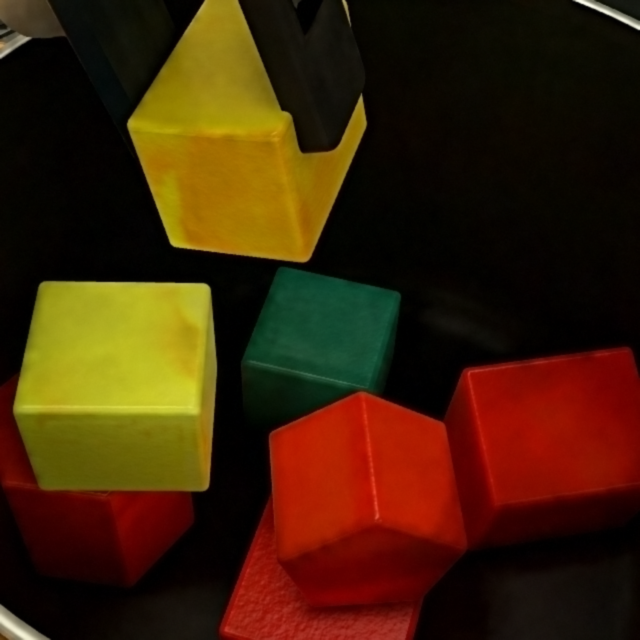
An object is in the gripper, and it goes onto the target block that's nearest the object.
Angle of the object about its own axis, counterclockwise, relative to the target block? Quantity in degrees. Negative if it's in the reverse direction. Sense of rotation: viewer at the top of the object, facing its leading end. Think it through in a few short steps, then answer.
Across its leading end, its midline runs from (207, 177) to (342, 189)
Matched to the target block, that would run from (206, 179) to (342, 187)
So it's rolled about 2° clockwise
=> -2

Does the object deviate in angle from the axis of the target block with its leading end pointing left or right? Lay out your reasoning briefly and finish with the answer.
Leading end at (273, 183)
20 mm back along its center line: (251, 99)
If it were straight, that would be at (272, 101)
The difference has a component of 21.1 px left
At about 5.61 px/mm, that's 21.1 / 5.61 = 3.8 mm
Its top leans asin(3.8 / 20) = 11° that way, so its leading end points right
=> right

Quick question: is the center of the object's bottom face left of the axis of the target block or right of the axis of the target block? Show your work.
Leading end at (273, 183), target block at (323, 325)
Gap along the axis ≈ 51.9 mm
Pushed straight on, it lands at (274, 347)
Its miss has a component of 48.1 px left
Scale that way ≈ 4.31 px/mm
Offset = 48.1 / 4.31 = 11.2 mm
=> left

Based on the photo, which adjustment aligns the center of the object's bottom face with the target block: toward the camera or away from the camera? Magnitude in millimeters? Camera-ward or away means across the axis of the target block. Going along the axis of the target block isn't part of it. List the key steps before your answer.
Leading end at (273, 183), target block at (323, 325)
Gap along the axis ≈ 51.9 mm
Pushed straight on, it lands at (274, 347)
Its miss has a component of 23.5 px toward the camera
Scale that way ≈ 3.38 px/mm
Offset = 23.5 / 3.38 = 7.0 mm
=> away, 7.0 mm

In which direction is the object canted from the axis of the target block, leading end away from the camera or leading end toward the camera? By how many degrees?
toward, 3 degrees

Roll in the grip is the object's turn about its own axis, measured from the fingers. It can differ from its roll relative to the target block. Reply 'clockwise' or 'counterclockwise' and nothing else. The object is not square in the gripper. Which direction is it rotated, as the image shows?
clockwise

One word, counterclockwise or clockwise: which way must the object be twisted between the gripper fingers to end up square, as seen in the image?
counterclockwise
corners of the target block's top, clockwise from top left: (278, 262), (403, 290), (372, 393), (238, 362)
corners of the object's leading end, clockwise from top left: (242, 113), (370, 121), (309, 266), (167, 250)
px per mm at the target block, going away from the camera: 3.3
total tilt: 11 degrees
